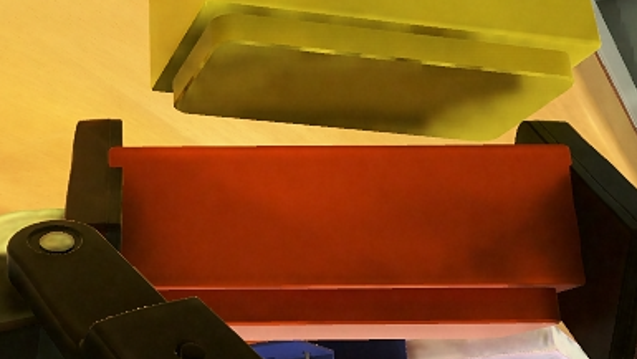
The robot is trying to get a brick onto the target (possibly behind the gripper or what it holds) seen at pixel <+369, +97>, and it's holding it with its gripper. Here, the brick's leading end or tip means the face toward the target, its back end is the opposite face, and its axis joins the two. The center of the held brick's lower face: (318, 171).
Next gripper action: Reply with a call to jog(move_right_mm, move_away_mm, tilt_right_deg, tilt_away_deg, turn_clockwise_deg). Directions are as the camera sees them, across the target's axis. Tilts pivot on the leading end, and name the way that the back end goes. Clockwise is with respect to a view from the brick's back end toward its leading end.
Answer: jog(8.9, 3.2, 1, -7, 12)

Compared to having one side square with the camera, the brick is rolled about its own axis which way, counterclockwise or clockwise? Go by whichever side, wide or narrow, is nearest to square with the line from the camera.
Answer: Clockwise

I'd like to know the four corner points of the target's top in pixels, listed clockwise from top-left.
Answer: (217, 39), (586, 80), (492, 144), (167, 113)

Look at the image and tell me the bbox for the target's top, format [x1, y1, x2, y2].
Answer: [167, 39, 586, 144]

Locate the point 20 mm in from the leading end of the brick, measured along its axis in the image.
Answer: (328, 305)

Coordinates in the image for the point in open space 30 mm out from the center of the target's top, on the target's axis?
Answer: (391, 285)

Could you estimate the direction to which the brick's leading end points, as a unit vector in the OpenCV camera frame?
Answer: [-0.01, -0.94, 0.33]

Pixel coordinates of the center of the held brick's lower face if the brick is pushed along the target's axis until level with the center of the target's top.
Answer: (311, 94)
